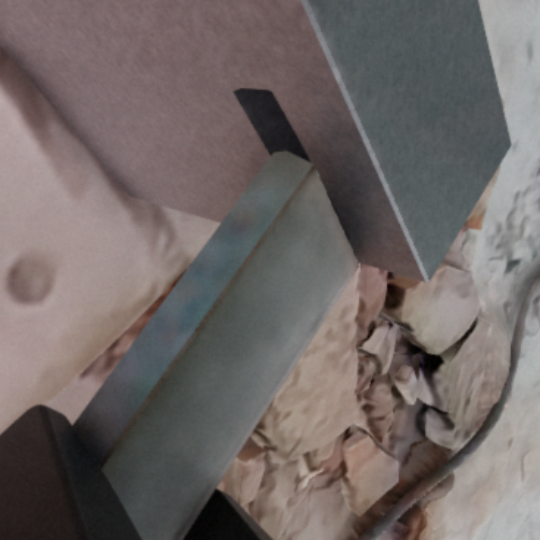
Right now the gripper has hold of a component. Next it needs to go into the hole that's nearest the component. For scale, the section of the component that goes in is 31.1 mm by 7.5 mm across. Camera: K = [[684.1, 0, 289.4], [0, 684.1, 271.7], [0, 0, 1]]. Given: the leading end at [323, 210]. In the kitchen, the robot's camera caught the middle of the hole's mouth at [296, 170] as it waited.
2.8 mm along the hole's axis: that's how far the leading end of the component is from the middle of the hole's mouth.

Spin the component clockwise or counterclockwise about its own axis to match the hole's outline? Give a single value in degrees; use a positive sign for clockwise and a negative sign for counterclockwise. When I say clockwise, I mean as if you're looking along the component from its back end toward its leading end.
-14

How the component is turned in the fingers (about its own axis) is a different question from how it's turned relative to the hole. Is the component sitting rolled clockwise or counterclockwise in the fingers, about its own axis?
clockwise

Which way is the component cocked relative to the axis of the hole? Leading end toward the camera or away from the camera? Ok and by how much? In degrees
toward, 9 deg

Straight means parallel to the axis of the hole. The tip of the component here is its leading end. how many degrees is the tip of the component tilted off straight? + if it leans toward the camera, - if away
+9°

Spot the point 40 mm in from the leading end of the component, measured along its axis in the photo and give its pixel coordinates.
[165, 440]

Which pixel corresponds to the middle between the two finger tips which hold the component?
[102, 474]

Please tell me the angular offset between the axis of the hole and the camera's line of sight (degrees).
63 deg

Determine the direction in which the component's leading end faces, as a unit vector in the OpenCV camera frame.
[0.55, -0.81, 0.20]

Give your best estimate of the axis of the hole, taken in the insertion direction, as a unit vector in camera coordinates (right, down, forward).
[0.54, -0.77, 0.34]

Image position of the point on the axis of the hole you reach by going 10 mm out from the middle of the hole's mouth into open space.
[260, 219]

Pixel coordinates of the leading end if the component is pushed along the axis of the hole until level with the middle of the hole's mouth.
[333, 197]

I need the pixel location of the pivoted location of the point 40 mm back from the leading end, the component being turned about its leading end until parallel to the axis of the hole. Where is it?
[163, 439]
